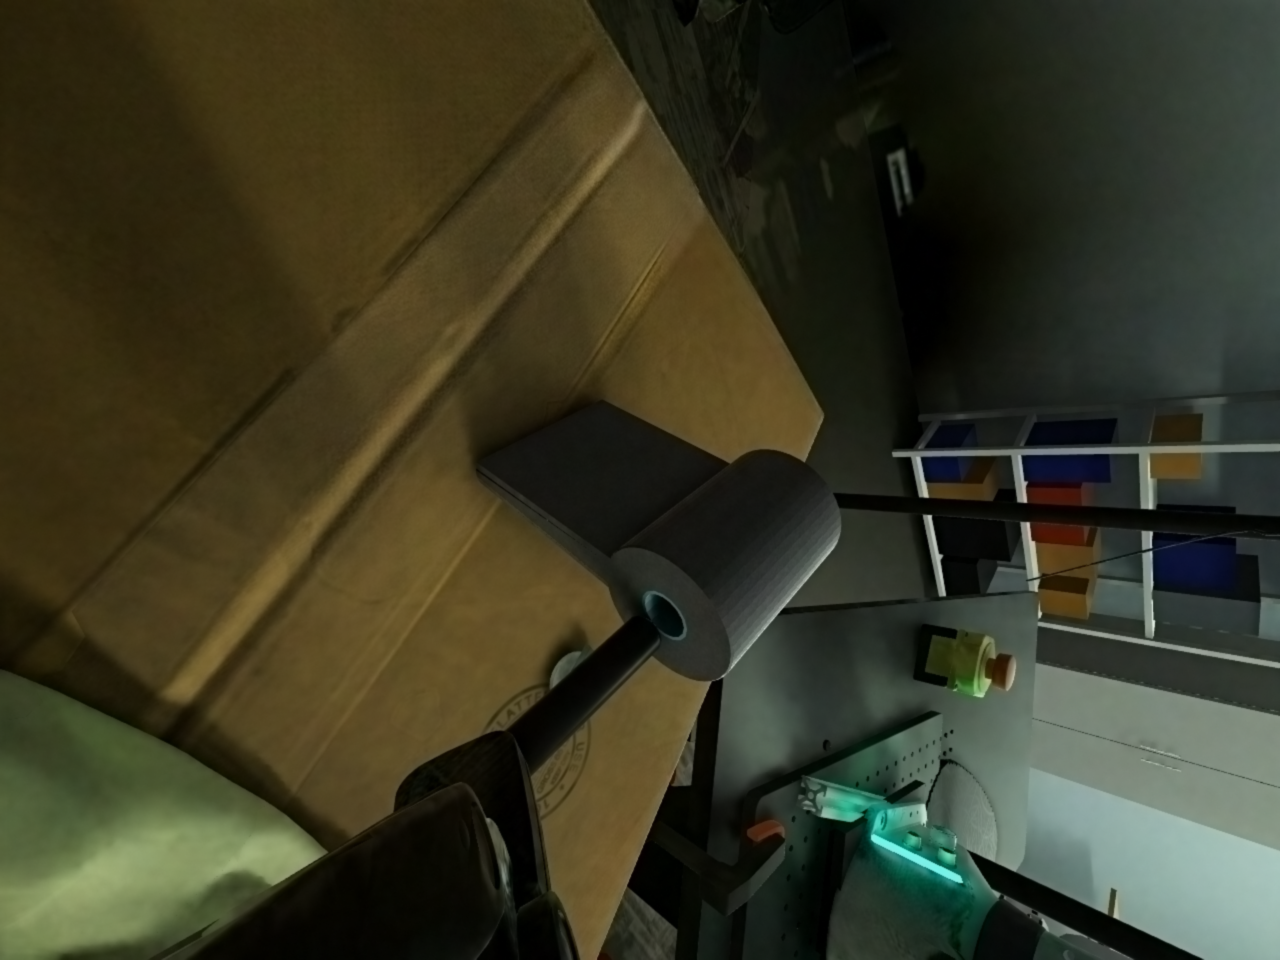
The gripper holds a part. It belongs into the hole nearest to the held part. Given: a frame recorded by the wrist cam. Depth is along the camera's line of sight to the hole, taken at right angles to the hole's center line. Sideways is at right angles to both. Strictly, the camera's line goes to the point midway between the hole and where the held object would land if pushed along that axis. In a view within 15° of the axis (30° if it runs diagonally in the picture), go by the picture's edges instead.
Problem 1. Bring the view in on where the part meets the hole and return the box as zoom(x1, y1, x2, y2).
zoom(500, 510, 730, 740)
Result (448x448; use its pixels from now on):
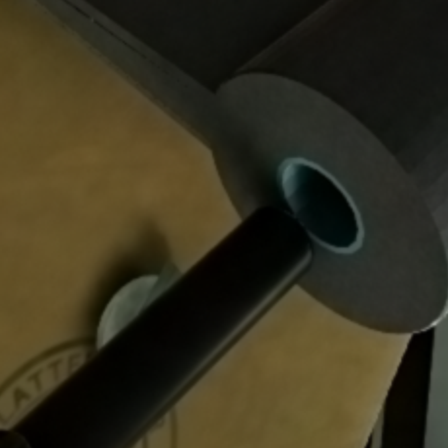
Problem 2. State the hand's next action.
Swing the part's tail end 3 degrees away from the camera, pivoting on its leading end. Move the part 8.6 mm toward the camera. Then guide it straight in.
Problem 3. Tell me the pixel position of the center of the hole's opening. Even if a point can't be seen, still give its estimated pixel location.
(319, 206)
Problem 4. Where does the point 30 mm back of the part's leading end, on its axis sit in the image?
(123, 391)
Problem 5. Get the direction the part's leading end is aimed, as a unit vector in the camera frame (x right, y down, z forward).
[0.64, -0.42, 0.64]
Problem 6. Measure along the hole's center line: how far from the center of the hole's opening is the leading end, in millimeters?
1.1 mm
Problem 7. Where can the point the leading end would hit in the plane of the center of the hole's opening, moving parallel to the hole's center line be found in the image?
(294, 228)
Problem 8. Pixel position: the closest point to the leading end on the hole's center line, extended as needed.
(313, 211)
